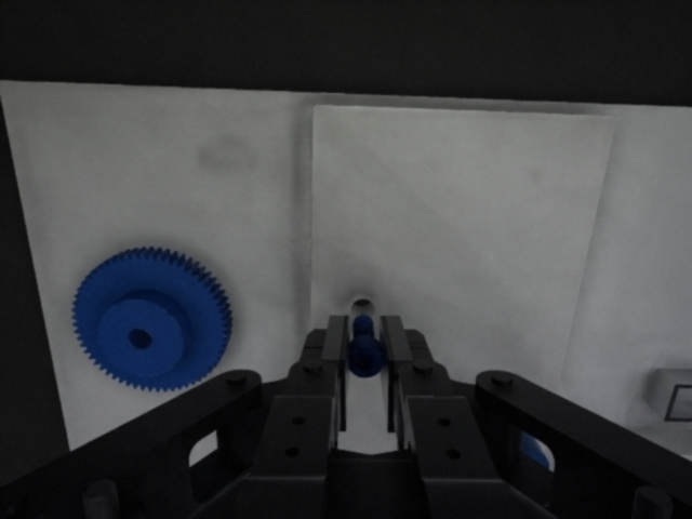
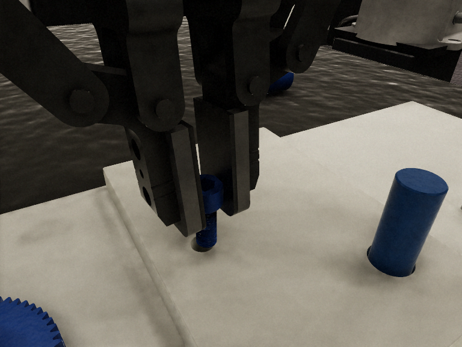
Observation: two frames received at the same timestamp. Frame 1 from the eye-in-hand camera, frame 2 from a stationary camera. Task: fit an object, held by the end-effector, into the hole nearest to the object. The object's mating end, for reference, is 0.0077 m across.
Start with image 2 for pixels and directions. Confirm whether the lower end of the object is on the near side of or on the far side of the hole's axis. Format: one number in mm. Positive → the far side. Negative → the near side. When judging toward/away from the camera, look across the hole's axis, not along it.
-3
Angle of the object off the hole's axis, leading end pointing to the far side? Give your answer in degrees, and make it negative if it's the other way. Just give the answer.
2
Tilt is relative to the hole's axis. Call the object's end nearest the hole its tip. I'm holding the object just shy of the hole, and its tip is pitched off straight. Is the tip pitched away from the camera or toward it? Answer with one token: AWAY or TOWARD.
AWAY
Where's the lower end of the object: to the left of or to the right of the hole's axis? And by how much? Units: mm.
Right, 2 mm
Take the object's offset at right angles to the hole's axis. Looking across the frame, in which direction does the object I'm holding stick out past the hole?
To the right.
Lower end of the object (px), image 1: (362, 323)
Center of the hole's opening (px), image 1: (362, 310)
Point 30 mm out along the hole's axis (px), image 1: (367, 349)
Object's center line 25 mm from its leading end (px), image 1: (365, 360)
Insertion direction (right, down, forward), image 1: [-0.01, -0.32, 0.95]
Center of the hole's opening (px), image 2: (202, 243)
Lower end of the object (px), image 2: (206, 240)
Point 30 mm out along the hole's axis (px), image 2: (200, 179)
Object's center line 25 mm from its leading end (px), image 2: (205, 187)
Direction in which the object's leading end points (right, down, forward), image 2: [-0.02, 0.82, 0.57]
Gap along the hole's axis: 4 mm
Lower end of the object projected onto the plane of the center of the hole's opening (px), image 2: (206, 249)
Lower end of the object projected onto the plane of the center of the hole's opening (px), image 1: (362, 318)
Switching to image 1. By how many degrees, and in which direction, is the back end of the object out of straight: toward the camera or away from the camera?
2°, away from the camera
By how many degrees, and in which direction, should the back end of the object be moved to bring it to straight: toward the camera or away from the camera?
2°, toward the camera
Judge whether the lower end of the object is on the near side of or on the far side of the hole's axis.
Far side
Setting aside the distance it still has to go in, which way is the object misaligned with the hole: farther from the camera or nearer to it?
Farther
